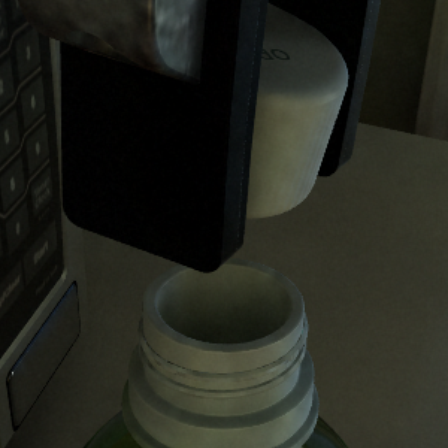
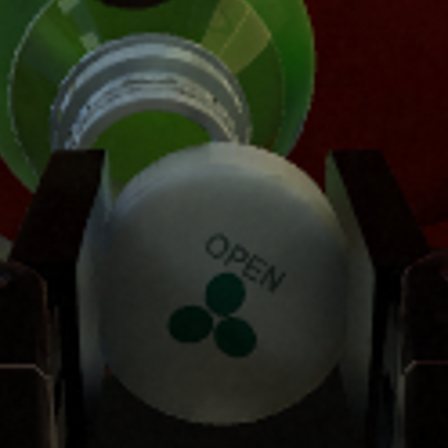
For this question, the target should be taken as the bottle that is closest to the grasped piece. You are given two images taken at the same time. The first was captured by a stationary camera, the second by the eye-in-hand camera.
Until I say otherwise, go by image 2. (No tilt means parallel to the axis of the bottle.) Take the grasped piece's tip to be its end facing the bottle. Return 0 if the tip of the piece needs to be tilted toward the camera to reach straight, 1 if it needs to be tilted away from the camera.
0

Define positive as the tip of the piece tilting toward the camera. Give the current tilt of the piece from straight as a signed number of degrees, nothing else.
-12.3

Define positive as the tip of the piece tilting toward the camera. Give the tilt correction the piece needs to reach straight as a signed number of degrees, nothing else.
12.3

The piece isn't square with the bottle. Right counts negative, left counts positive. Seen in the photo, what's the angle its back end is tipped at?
3.2°

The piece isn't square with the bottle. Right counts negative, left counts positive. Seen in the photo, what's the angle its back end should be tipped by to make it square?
-3.2°

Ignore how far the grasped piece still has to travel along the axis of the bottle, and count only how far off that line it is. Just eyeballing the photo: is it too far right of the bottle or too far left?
It's too far right.
